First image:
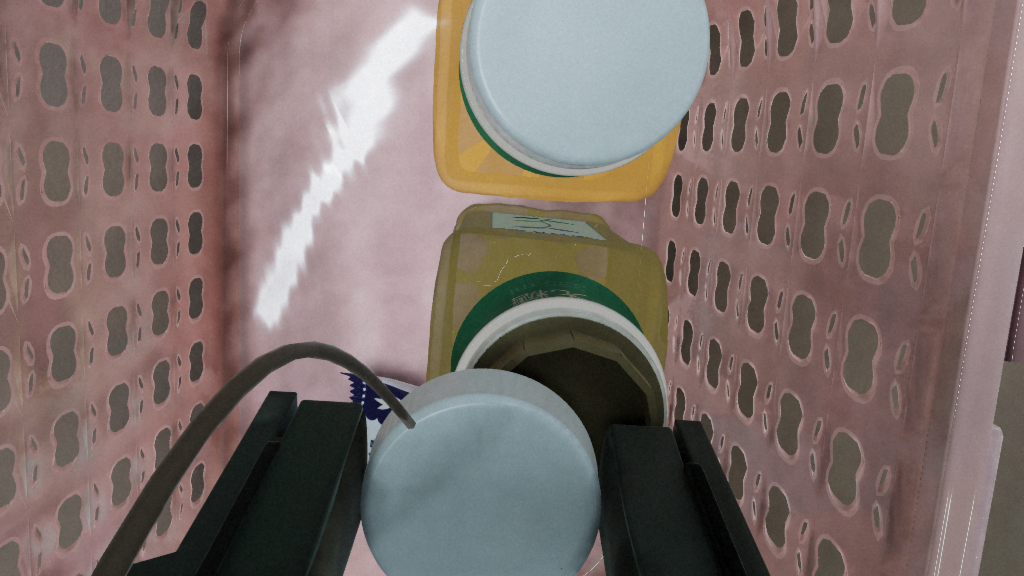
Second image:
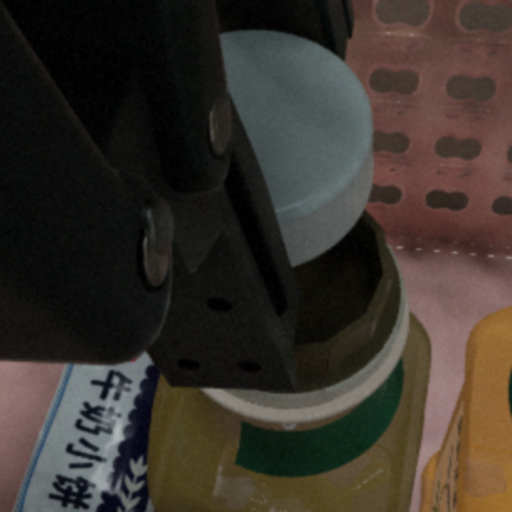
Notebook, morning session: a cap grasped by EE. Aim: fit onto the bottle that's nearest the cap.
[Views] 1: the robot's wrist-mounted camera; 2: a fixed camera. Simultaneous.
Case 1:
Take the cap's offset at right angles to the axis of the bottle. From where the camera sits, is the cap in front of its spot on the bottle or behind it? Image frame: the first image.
behind
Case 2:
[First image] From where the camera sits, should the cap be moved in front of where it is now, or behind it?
in front
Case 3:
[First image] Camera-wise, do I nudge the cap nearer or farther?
nearer
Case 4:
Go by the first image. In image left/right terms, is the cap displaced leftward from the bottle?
Yes
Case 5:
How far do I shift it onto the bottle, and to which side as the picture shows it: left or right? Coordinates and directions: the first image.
15.1 mm to the right
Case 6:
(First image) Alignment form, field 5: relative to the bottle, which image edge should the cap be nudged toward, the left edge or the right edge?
Right edge
